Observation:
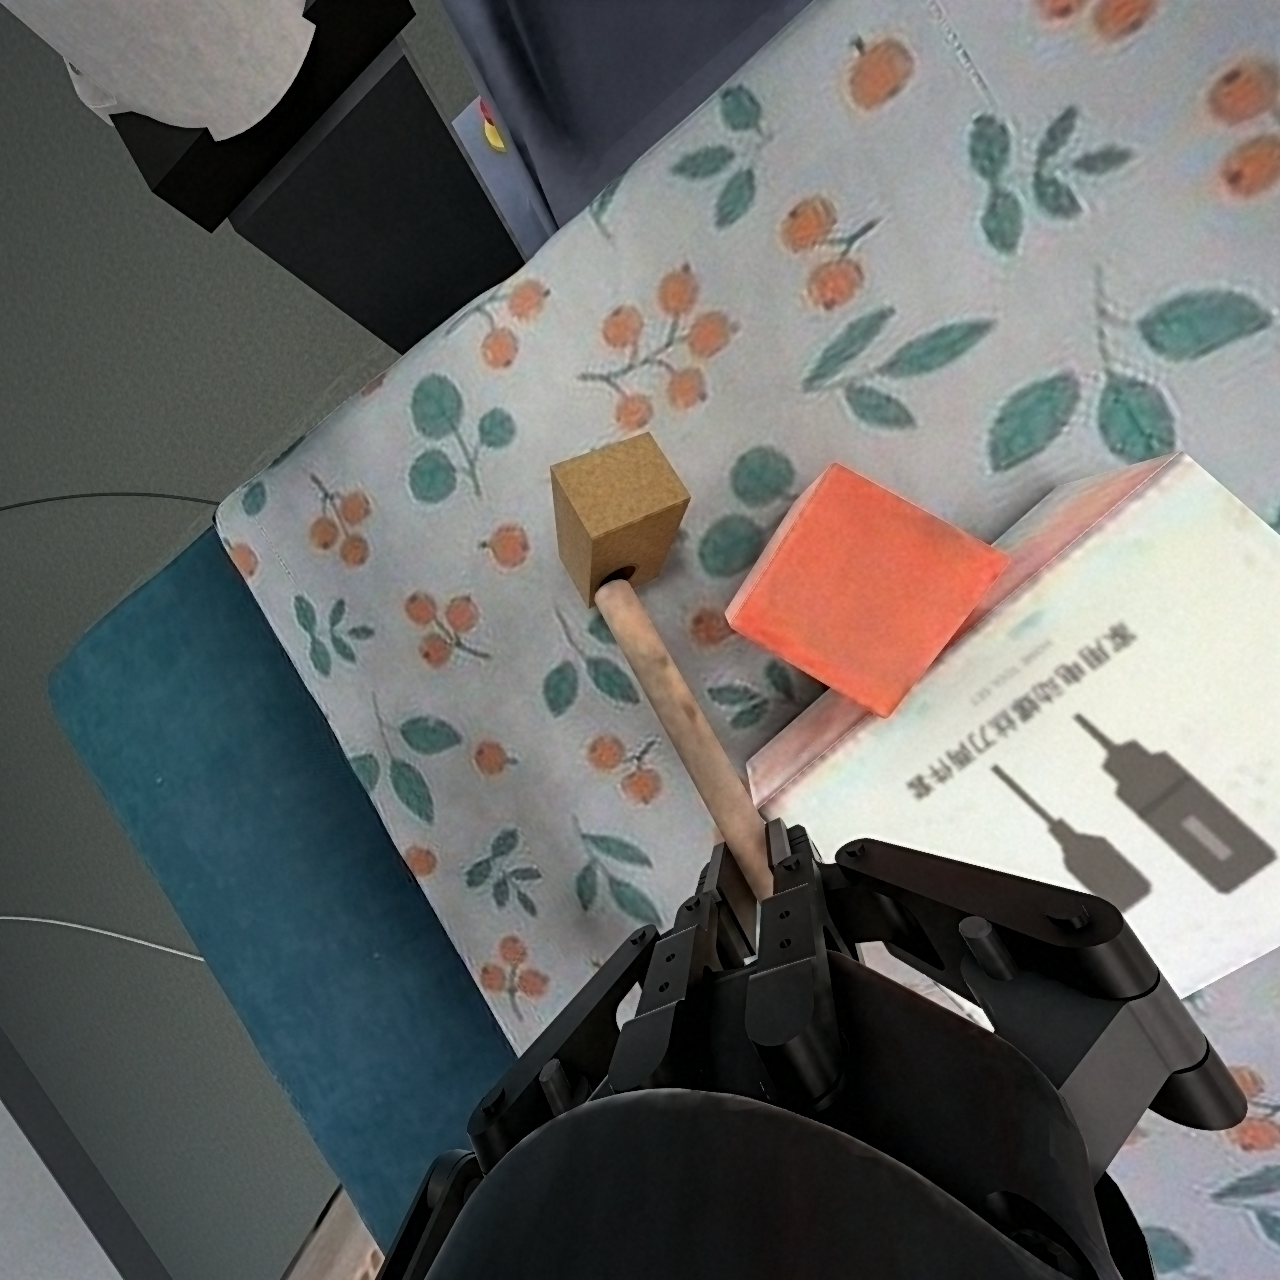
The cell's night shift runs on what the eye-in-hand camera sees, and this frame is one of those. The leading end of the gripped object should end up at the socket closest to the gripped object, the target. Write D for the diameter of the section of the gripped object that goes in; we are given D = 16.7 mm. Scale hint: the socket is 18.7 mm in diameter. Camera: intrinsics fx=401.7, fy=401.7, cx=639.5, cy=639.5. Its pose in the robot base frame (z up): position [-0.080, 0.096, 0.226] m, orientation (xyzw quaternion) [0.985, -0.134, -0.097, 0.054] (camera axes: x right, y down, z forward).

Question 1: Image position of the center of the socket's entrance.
[617, 578]
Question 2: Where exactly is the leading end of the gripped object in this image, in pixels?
[607, 584]
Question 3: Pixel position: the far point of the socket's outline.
[620, 584]
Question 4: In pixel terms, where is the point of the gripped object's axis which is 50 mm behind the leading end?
[664, 687]
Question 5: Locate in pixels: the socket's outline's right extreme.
[635, 567]
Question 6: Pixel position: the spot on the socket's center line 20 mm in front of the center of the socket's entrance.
[639, 615]
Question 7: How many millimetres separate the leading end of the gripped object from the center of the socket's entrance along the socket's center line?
3 mm
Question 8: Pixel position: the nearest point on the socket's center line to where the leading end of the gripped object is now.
[621, 584]
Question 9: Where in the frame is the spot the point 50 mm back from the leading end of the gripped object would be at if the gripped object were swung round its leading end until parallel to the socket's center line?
[665, 686]
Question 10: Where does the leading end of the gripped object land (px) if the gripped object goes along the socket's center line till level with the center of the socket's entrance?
[604, 578]
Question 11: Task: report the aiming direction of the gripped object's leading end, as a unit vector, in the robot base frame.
[-0.26, 0.95, -0.17]
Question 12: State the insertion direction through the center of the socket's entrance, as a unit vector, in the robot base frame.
[-0.28, 0.94, -0.21]
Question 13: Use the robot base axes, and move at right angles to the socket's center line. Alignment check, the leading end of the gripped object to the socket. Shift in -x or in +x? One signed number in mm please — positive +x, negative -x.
4
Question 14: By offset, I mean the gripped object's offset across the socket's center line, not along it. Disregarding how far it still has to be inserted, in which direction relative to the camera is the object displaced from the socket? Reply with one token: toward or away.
toward
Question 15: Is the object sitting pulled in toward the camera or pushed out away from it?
Pulled in toward the camera, 8 mm.
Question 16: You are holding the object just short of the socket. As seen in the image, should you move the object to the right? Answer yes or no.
Yes
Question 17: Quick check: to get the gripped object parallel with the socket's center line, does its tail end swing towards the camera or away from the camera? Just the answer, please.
towards
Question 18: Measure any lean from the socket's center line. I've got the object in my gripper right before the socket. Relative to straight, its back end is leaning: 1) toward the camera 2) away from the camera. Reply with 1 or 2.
2
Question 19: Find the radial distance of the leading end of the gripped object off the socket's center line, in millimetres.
10 mm
